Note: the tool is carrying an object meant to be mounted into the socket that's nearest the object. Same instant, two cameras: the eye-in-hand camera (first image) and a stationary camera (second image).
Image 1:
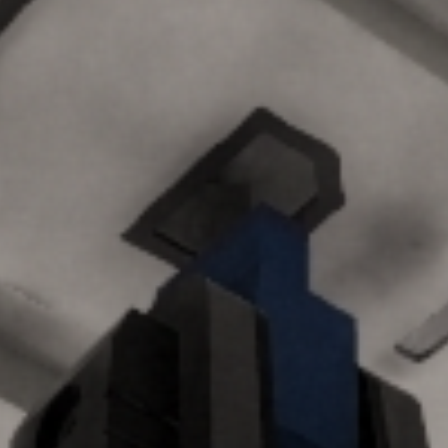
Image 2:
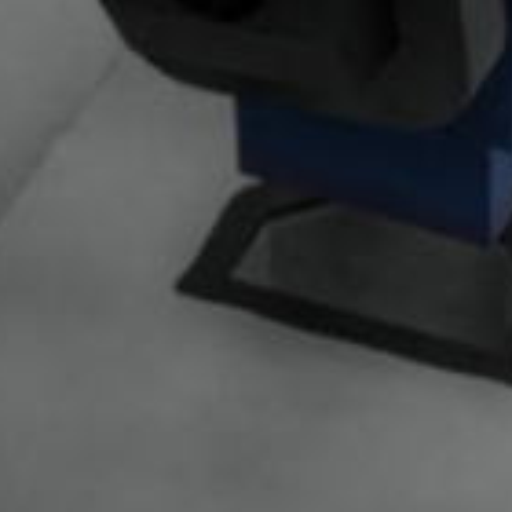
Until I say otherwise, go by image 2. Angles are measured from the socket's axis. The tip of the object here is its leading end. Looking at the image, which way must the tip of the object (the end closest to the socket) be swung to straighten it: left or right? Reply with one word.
right
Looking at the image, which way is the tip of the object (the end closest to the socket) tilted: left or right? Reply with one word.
left
